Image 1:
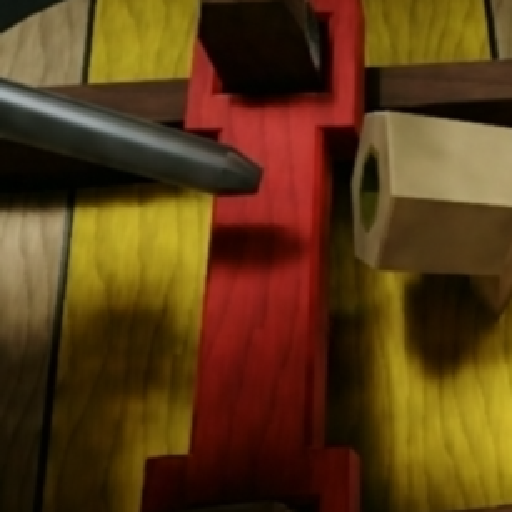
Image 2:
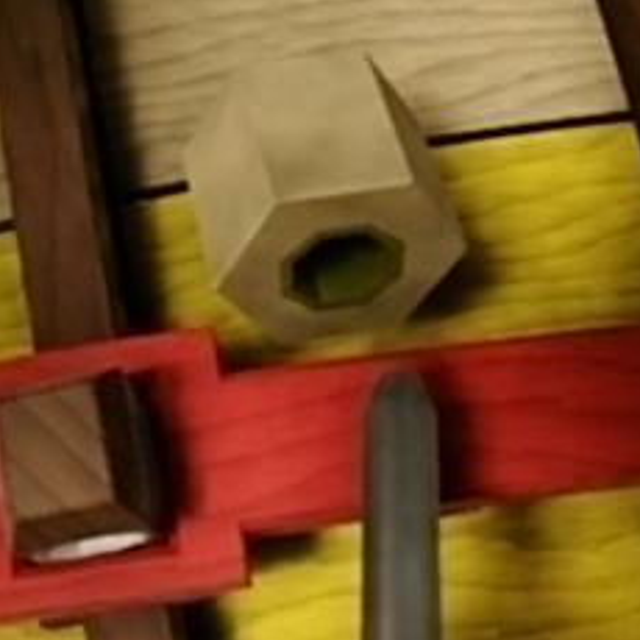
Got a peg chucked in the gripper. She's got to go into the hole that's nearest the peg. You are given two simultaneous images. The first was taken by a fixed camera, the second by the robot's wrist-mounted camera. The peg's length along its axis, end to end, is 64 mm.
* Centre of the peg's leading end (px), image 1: [260, 181]
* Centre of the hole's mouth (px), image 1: [369, 188]
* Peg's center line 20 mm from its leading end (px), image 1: [107, 137]
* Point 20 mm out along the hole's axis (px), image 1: [233, 176]
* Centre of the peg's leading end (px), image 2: [398, 377]
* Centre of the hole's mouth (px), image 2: [342, 269]
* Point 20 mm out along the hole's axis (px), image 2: [388, 423]
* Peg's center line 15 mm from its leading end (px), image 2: [399, 513]
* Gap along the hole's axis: 16.5 mm
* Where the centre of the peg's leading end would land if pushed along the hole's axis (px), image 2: [359, 251]
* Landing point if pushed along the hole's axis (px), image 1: [373, 191]
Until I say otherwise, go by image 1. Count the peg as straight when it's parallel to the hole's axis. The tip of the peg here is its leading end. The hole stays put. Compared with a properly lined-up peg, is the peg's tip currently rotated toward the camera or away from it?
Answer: The tip is rotated 6.9° toward the camera.
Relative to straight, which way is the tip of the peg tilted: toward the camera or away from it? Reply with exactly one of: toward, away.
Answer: toward
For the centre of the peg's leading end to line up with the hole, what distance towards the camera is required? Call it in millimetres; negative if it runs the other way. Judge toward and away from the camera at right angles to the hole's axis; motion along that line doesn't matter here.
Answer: -3.0
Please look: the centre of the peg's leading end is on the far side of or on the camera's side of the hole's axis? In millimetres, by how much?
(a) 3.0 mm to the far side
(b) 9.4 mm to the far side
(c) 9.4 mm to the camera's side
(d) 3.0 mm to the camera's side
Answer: d
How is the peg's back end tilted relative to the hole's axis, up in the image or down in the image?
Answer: Up
